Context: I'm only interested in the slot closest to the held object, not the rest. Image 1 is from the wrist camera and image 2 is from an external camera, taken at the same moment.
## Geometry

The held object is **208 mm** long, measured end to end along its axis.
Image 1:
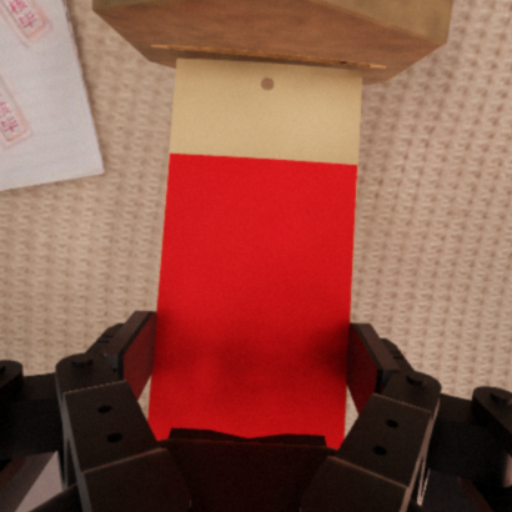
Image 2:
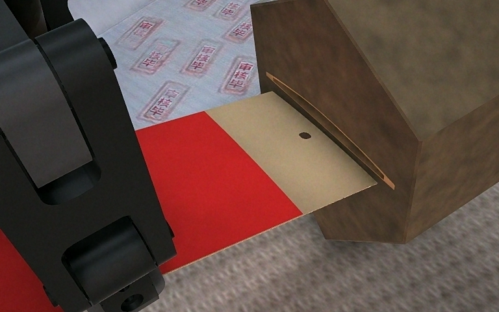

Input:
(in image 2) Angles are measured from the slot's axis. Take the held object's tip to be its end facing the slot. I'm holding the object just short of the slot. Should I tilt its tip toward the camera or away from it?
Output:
Toward the camera.
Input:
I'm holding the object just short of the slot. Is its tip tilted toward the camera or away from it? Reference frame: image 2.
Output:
Away from the camera.
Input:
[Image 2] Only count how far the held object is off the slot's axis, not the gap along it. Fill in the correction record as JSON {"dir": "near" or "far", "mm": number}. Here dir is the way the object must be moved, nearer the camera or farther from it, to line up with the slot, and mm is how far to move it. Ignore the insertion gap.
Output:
{"dir": "near", "mm": 3.9}
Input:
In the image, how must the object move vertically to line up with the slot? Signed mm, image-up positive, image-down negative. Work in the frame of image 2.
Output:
+3.8 mm
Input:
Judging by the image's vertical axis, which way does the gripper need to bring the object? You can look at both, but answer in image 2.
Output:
Up
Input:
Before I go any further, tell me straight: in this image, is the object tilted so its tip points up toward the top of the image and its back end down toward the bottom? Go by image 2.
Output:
No
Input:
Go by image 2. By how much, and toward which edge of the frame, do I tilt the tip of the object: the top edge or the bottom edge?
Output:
8° toward the top edge
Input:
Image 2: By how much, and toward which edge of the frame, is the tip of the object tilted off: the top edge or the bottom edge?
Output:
8° toward the bottom edge
